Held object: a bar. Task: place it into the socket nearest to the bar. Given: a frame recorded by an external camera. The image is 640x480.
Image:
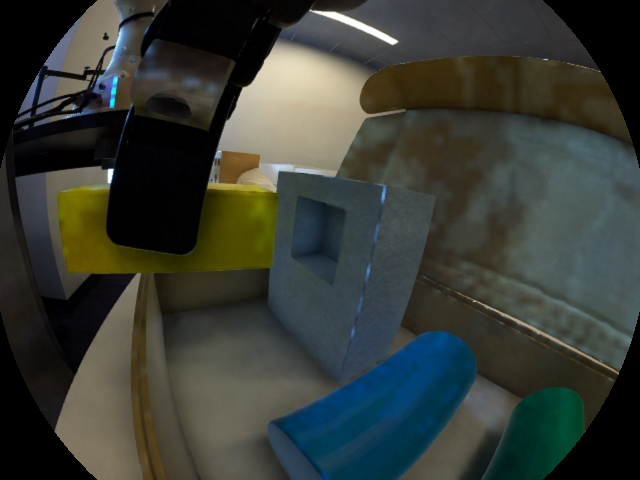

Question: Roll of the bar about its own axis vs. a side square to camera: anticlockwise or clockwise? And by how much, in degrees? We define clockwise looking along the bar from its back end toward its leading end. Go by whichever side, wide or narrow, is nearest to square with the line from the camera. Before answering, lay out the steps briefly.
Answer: Across its leading end, its midline runs from (261, 253) to (267, 188)
Square to the camera, that would run from (264, 255) to (265, 188)
So it's rolled about 13° clockwise
Answer: 13 deg clockwise

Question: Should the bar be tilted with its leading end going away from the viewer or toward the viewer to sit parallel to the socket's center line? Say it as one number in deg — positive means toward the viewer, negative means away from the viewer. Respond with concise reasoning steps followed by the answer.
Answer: If it were straight, the bar would be seen about 67° from end-on
It's seen about 73° from end-on
Its back end leans 73 - 67 = 6° away from the viewer, so its leading end points toward the viewer
Answer: -6

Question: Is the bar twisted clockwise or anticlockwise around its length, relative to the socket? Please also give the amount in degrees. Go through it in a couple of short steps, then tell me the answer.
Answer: Across its leading end, its midline runs from (261, 253) to (267, 188)
Matched to the socket, that would run from (261, 253) to (267, 188)
So it's rolled about 0°
Answer: 0 deg

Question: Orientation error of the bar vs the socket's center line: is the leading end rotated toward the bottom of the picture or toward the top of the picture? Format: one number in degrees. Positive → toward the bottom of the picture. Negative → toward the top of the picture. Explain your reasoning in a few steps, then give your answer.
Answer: Leading end at (264, 222)
50 mm back along its center line: (104, 222)
If it were straight, that would be at (98, 230)
The difference has a component of 8.0 px toward the top of the picture
At about 3.71 px/mm, that's 8.0 / 3.71 = 2.2 mm
Its back end leans asin(2.2 / 50) = 3° that way, so its leading end points toward the bottom of the picture
Answer: 3

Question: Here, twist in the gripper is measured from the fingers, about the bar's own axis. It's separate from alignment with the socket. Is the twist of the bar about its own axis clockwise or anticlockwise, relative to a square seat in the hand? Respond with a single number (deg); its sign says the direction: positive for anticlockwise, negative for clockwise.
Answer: -2
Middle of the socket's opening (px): (313, 236)
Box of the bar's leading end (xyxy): [253, 185, 280, 269]
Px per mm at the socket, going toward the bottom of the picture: 2.8
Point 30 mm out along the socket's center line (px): (228, 242)
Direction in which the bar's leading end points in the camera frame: [0.86, -0.01, 0.51]
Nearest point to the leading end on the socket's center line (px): (265, 239)
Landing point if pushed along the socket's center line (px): (312, 221)
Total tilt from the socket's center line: 7 deg
